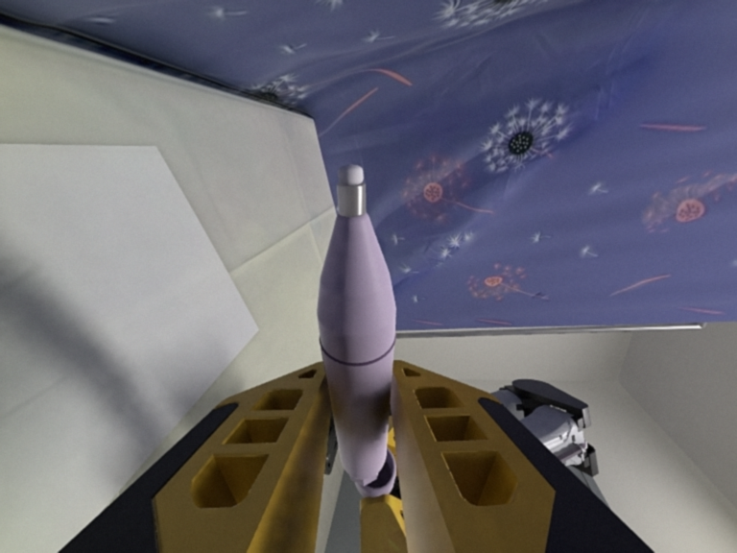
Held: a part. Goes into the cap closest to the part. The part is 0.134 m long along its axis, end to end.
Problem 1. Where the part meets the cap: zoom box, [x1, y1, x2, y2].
[280, 400, 400, 520]
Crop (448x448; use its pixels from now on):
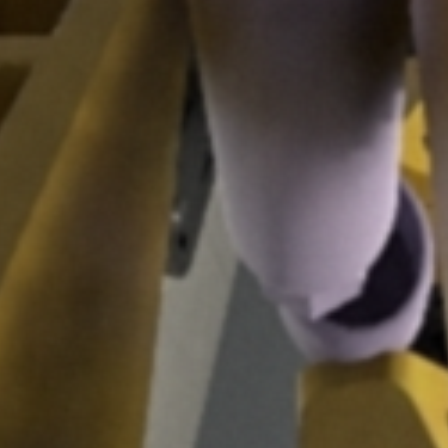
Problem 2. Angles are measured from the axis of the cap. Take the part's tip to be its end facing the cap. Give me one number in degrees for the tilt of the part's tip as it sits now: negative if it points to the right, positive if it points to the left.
-2.9°
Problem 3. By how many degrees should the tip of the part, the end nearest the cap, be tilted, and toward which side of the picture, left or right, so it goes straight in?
2.9° to the left
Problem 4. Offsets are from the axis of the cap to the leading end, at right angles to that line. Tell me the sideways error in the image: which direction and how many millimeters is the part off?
Left, 5.8 mm
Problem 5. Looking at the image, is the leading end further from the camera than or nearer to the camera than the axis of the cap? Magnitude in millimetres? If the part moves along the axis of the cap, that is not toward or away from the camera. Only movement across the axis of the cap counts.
1.7 mm nearer
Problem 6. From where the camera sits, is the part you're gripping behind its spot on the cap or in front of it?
In front
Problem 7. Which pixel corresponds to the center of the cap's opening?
(355, 241)
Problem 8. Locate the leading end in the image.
(312, 237)
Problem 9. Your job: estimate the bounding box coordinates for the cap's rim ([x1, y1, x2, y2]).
[287, 164, 423, 328]
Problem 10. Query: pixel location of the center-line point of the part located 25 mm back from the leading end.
(308, 147)
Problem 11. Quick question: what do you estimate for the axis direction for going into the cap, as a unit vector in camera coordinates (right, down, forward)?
[-0.04, 0.85, 0.52]
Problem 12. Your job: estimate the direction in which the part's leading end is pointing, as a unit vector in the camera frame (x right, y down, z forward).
[0.01, 0.85, 0.53]
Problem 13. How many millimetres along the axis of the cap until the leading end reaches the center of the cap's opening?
3.4 mm
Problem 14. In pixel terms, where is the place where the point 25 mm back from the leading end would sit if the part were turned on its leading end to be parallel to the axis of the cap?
(319, 145)
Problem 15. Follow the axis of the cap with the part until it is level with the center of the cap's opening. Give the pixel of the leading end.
(311, 248)
